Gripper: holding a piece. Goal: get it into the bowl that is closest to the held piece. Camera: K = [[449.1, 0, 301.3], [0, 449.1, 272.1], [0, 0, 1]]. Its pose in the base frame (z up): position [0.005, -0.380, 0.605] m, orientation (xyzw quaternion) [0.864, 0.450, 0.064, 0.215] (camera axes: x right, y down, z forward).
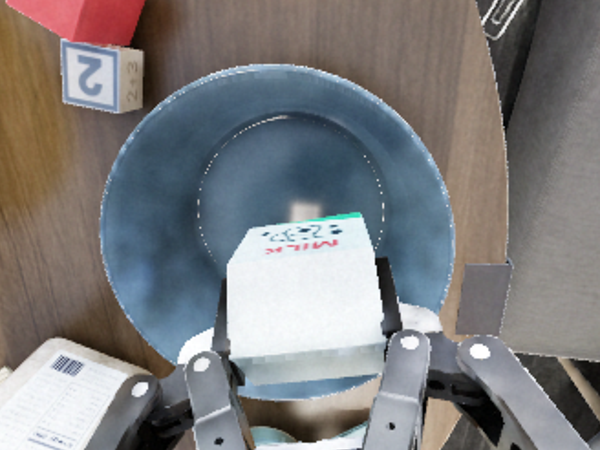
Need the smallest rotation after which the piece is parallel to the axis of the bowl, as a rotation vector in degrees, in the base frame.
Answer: [4, 3, 0]
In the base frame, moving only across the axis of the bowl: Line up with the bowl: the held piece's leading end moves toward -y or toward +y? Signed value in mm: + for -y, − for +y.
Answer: 15
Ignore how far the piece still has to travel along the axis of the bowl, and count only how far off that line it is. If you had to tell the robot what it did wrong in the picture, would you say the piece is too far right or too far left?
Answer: I'd say it's too far right.
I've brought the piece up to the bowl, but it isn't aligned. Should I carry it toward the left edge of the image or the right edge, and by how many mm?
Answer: The left edge, 20 mm
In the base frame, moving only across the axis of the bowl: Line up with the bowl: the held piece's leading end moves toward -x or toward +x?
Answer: -x
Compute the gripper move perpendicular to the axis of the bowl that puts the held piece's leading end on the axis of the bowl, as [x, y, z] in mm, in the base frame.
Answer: [-13.2, -14.7, 0.0]
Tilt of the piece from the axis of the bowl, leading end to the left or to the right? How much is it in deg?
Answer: left, 0.3°
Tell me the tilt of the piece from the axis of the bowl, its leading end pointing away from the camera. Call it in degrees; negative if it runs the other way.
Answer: 5.5
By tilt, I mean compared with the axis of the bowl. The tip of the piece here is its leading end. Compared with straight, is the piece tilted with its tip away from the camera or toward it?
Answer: It's tilted with its tip away from the camera.
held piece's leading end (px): (312, 270)
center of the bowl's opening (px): (273, 261)
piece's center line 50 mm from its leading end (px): (308, 316)
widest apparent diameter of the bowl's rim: 347 px
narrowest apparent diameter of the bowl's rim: 321 px
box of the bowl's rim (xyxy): [105, 71, 449, 397]
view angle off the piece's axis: 20.1°
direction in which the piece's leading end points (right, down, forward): [0.06, -0.35, 0.94]
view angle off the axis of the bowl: 25.5°
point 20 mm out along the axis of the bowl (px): (267, 279)
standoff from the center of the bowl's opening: 5 mm
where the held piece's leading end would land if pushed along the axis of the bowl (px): (313, 266)
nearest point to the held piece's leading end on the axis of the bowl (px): (271, 265)
